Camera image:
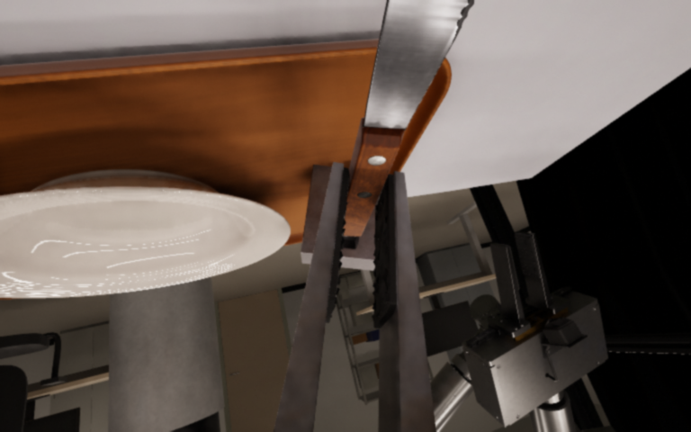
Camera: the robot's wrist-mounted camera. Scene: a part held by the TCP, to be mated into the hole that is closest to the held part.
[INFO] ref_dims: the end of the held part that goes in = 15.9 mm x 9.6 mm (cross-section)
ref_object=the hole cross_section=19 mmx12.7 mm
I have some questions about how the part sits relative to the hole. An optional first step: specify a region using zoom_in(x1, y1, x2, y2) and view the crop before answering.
zoom_in(300, 180, 400, 280)
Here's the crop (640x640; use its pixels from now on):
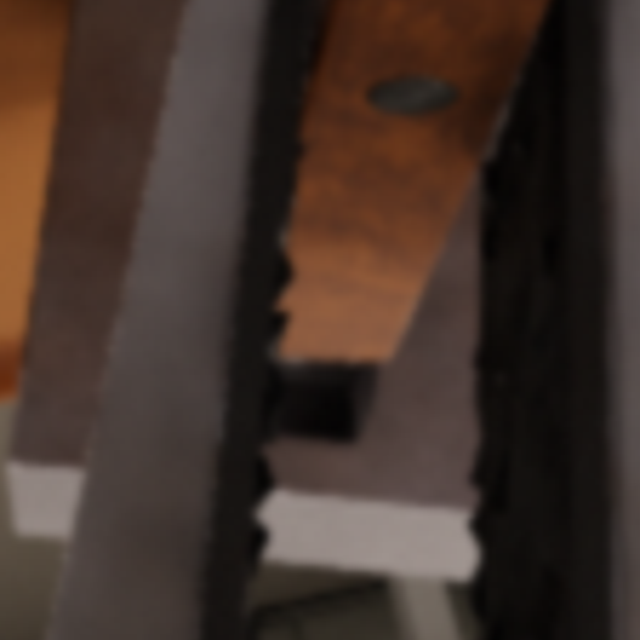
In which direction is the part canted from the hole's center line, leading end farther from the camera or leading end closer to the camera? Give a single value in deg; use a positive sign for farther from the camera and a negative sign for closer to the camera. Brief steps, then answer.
If it were straight, the part would be seen about 20° from end-on
It's seen about 18° from end-on
Its tail end leans 20 - 18 = 2° closer to the camera, so its leading end points farther from the camera
=> +2
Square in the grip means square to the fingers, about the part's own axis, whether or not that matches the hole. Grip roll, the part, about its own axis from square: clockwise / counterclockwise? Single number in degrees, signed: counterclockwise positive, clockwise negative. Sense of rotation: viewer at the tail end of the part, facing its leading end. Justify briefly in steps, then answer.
Across its leading end, its midline runs from [237, 310] to [400, 315]
Square in the fingers, that would run from [238, 302] to [399, 323]
So it's rolled about 6° counterclockwise
=> +6
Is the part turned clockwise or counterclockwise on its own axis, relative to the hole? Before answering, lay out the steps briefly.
Across its leading end, its midline runs from [237, 310] to [400, 315]
Matched to the hole, that would run from [237, 304] to [399, 321]
So it's rolled about 5° counterclockwise
=> Counterclockwise
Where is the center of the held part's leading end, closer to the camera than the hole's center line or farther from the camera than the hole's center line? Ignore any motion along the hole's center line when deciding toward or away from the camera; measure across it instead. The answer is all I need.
Closer
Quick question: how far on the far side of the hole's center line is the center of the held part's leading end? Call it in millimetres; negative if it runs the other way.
-2.4
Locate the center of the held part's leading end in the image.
[319, 313]
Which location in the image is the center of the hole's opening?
[290, 378]
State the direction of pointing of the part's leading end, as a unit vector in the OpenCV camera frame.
[-0.09, 0.34, 0.94]
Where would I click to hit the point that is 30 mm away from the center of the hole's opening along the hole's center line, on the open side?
[322, 282]
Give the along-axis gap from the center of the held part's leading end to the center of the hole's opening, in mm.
28.5 mm
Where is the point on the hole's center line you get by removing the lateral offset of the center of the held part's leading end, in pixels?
[321, 287]
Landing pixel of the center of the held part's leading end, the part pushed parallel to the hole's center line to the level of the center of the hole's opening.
[288, 400]
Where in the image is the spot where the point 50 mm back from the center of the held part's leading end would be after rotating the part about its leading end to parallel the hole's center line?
[401, 75]
